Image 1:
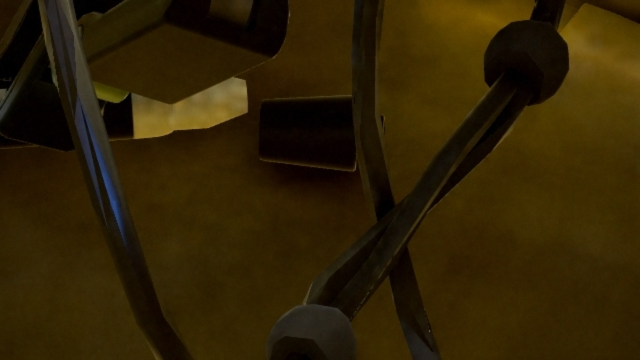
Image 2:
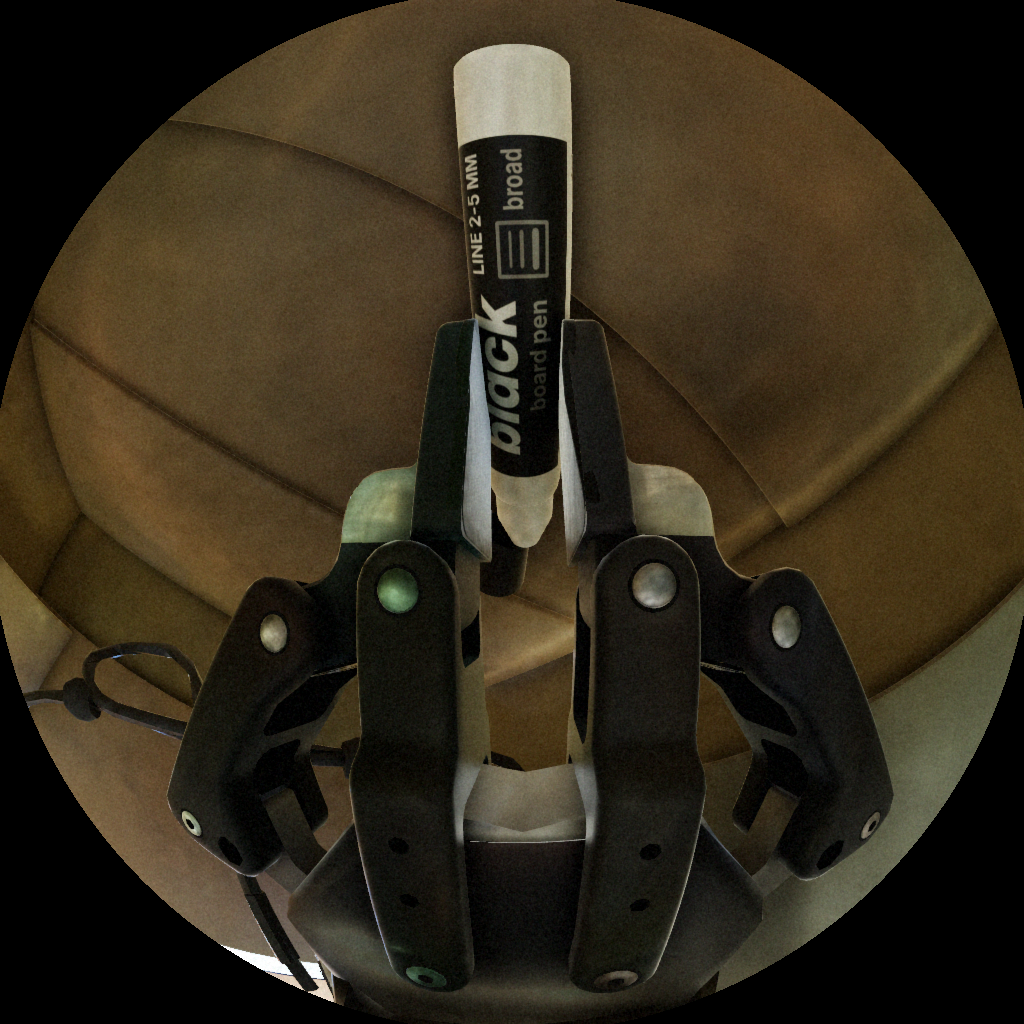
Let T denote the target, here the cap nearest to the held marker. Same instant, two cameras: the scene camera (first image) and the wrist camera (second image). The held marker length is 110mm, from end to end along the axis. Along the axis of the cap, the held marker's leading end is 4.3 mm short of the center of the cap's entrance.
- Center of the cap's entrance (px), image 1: (262, 129)
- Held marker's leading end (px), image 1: (246, 96)
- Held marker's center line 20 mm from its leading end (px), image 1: (165, 101)
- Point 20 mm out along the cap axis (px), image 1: (182, 126)
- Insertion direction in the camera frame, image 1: [1.00, 0.04, -0.05]
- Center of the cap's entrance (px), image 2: (505, 528)
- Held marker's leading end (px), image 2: (525, 536)
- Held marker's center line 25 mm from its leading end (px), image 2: (524, 465)
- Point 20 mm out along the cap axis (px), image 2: (515, 476)
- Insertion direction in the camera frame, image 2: [-0.14, 0.72, 0.68]
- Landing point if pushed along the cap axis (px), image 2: (522, 546)
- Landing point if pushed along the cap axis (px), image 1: (263, 96)
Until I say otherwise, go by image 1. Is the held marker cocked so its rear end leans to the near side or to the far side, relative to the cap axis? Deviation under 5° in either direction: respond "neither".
Near side
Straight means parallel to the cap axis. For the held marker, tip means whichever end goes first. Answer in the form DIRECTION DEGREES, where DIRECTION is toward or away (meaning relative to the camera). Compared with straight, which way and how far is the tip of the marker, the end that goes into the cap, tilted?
away 8
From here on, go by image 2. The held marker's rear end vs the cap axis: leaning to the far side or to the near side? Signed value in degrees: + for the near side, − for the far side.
3
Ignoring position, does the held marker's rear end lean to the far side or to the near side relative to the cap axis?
Near side
